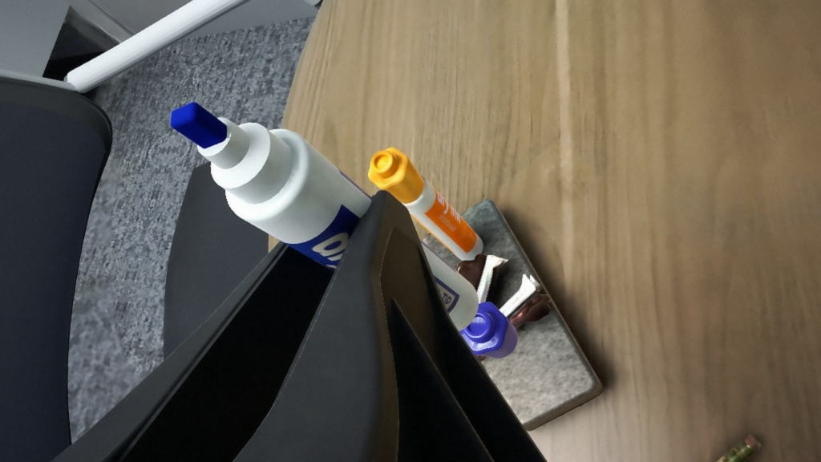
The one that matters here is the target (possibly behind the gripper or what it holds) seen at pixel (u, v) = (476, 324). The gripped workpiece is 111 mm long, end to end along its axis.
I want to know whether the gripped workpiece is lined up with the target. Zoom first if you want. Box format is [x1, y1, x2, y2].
[400, 260, 550, 410]
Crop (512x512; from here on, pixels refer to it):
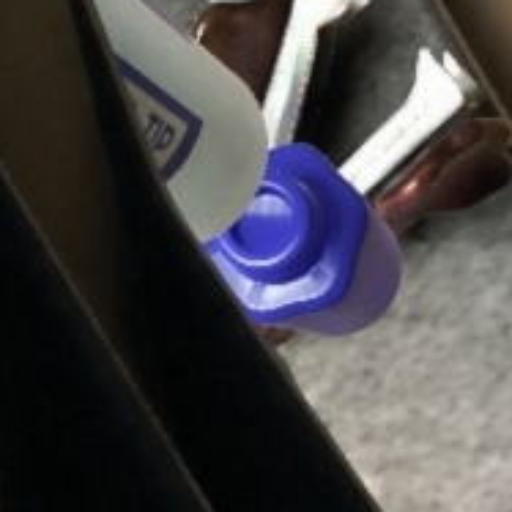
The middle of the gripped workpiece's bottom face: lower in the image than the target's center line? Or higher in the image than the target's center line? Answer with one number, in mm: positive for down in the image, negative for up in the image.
+0.6
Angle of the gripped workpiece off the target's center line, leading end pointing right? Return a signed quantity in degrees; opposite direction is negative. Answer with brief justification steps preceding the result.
Leading end at x=175, y=153
10 mm back along its center line: x=133, y=123
If it were straight, that would be at x=135, y=127
The difference has a component of 1.1 px left
At about 11.1 px/mm, that's 1.1 / 11.1 = 0.1 mm
Its rear end leans asin(0.1 / 10) = 1° that way, so its leading end points right
Answer: +1
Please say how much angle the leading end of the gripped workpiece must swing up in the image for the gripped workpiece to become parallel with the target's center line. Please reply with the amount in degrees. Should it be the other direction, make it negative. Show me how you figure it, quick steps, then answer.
Leading end at x=175, y=153
10 mm back along its center line: x=133, y=123
If it were straight, that would be at x=135, y=127
The difference has a component of 3.2 px up in the image
At about 11.49 px/mm, that's 3.2 / 11.49 = 0.3 mm
Its rear end leans asin(0.3 / 10) = 2° that way, so its leading end points down in the image
Answer: +2
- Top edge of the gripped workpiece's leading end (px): x=173, y=59
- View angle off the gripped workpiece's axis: 25°
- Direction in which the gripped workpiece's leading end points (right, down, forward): [0.41, 0.36, 0.84]
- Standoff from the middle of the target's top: 32.0 mm
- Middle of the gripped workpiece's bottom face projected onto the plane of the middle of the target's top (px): x=281, y=222
